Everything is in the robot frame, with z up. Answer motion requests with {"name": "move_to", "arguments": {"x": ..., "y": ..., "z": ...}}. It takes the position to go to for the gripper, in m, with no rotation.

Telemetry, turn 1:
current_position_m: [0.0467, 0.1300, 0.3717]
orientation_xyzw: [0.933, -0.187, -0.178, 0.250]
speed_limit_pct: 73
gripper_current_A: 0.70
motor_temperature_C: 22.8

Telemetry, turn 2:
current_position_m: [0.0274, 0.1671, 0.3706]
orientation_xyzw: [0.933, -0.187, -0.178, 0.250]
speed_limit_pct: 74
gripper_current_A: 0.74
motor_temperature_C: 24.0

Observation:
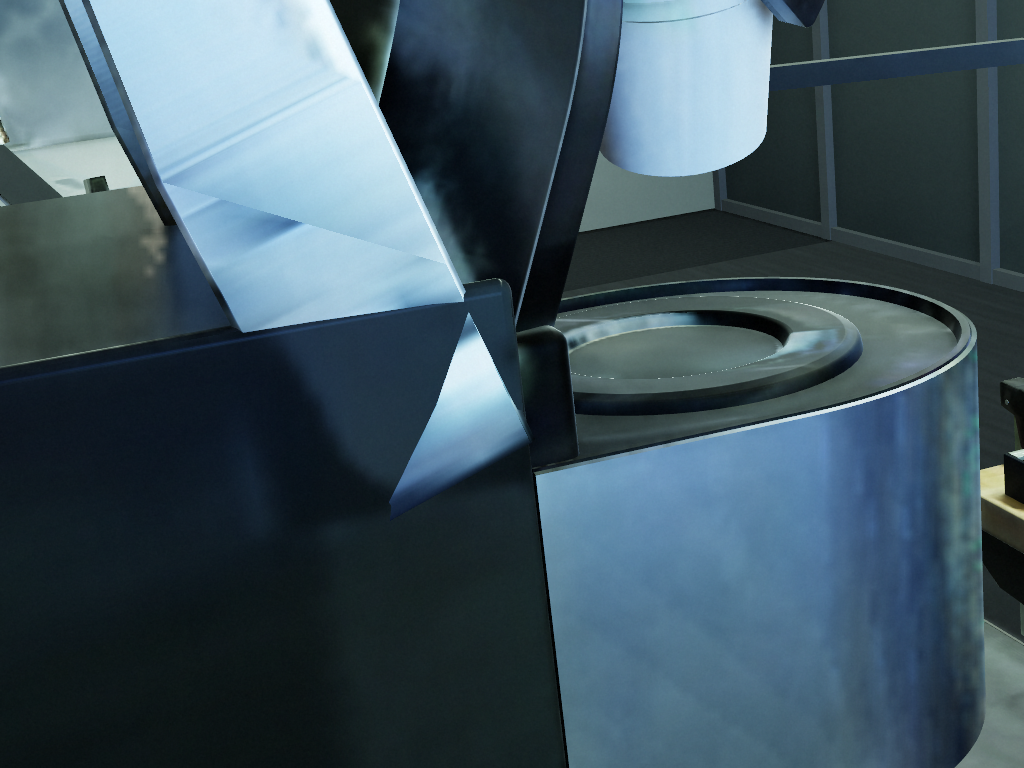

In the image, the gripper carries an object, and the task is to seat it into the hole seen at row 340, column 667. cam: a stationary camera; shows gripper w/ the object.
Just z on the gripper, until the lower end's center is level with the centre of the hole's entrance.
{"name": "move_to", "arguments": {"x": 0.0274, "y": 0.1671, "z": 0.3265}}
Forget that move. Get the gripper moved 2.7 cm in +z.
{"name": "move_to", "arguments": {"x": 0.0274, "y": 0.1671, "z": 0.3976}}
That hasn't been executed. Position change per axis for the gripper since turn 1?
[-0.0193, 0.0371, -0.0011]
